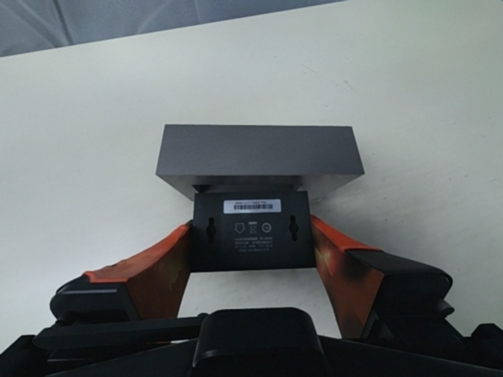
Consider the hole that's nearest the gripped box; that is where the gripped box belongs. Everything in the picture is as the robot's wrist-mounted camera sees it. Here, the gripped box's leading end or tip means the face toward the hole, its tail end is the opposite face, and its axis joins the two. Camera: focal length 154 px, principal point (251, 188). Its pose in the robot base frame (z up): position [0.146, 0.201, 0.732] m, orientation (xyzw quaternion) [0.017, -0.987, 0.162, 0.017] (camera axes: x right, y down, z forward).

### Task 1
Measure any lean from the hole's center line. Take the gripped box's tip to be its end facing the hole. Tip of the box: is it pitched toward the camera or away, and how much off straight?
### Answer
Toward, 4.3°
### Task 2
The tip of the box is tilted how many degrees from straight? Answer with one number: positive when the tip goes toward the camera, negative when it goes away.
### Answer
+4.3°
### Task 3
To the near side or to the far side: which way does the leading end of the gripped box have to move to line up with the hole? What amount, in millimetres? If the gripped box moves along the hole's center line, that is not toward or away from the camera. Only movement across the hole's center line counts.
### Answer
Can't tell exactly from this view: probably between 3 mm to the near side and 8 mm to the far side. I'd look again from closer, or from another side.
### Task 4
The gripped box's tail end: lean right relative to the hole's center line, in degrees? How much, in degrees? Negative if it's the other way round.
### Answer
0.5
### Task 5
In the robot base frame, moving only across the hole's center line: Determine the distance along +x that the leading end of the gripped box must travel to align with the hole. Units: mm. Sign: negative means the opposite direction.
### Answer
3
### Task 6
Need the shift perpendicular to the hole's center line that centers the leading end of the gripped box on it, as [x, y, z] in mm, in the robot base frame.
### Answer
[2.7, 0.1, -0.3]
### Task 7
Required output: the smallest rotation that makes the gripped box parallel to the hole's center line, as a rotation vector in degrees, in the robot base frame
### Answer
[4, 0, -1]
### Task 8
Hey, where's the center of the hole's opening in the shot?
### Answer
(247, 189)
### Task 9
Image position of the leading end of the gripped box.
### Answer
(251, 195)
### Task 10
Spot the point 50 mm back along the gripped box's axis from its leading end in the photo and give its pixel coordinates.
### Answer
(253, 263)
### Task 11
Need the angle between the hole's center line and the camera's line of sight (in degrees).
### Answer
71.8 degrees
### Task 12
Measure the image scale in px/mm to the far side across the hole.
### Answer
0.4
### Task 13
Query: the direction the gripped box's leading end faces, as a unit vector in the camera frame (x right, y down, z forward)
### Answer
[-0.03, -0.97, 0.25]
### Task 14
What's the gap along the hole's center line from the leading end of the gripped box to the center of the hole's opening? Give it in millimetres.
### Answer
5 mm
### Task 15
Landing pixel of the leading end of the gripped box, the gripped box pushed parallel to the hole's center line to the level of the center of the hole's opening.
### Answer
(251, 189)
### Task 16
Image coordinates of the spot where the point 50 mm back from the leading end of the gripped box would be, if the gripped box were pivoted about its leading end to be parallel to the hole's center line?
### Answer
(252, 264)
